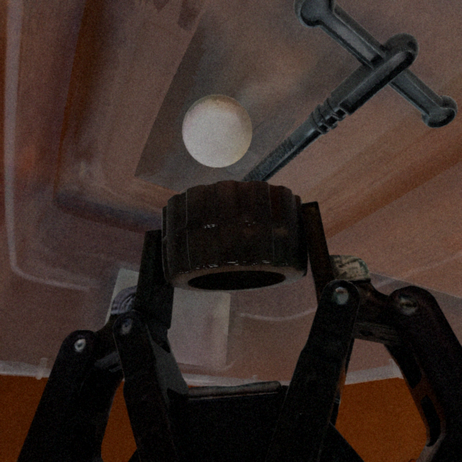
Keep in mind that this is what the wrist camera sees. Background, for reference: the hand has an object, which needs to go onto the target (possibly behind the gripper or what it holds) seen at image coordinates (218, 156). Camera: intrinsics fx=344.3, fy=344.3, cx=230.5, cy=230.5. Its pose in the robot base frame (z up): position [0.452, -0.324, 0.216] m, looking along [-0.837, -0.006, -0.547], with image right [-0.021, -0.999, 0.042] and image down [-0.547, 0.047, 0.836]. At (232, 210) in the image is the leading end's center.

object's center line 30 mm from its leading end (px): (236, 277)
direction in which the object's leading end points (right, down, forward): [-0.05, -0.94, 0.33]
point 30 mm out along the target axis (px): (219, 204)
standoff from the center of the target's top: 33.7 mm
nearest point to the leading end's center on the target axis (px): (219, 211)
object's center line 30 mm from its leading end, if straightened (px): (235, 271)
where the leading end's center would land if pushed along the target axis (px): (229, 156)
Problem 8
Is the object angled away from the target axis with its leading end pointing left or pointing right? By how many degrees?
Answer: 0 degrees
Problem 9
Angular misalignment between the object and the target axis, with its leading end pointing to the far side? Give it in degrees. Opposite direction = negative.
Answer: -14
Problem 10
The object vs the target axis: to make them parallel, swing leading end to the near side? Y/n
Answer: no
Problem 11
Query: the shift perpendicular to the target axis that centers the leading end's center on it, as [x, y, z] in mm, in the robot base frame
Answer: [0.0, 5.6, 0.0]
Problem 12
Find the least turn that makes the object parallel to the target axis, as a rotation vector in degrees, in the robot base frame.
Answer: [0, 14, 0]
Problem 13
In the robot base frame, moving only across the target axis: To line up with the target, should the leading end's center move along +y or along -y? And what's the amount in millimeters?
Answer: +y, 5.6 mm
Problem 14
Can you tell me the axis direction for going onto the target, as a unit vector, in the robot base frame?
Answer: [0.00, 0.00, -1.00]
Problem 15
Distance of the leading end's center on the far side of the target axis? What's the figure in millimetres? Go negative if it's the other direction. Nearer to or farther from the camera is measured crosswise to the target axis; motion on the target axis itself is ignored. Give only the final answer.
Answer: 0.0
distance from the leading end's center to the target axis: 5.6 mm
